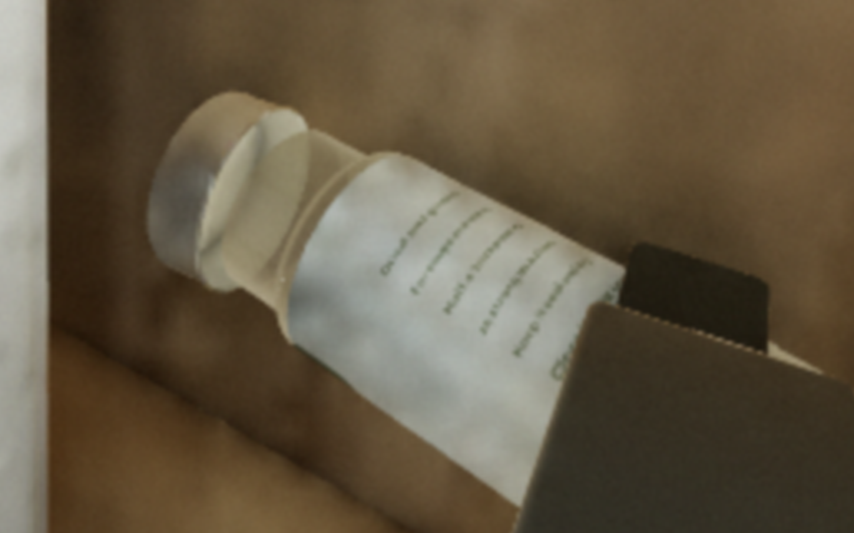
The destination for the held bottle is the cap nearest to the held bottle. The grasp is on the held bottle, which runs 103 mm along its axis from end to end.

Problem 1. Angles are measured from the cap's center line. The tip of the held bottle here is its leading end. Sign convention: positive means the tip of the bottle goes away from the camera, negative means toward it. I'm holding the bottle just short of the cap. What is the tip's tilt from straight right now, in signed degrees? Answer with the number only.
7
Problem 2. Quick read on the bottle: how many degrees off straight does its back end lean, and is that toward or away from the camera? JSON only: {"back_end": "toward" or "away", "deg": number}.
{"back_end": "toward", "deg": 7}
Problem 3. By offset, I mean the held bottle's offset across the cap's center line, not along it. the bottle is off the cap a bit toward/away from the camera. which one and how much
away, 5.3 mm
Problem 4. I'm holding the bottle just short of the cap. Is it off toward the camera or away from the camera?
It's off away from the camera.
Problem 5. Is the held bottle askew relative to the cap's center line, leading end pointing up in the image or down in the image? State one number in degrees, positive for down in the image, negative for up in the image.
-7
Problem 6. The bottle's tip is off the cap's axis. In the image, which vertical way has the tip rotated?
Up
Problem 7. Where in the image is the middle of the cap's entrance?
(257, 199)
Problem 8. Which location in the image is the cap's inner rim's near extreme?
(214, 181)
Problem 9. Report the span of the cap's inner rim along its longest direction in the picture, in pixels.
194
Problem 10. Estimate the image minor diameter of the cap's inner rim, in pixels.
86
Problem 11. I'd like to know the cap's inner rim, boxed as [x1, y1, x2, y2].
[198, 109, 308, 290]
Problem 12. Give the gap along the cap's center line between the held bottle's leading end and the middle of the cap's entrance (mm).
3.9
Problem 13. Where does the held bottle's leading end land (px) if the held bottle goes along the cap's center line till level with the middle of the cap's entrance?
(269, 201)
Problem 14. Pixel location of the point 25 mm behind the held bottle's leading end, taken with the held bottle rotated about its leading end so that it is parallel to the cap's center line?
(388, 253)
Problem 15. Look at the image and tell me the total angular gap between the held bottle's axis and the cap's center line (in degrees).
10
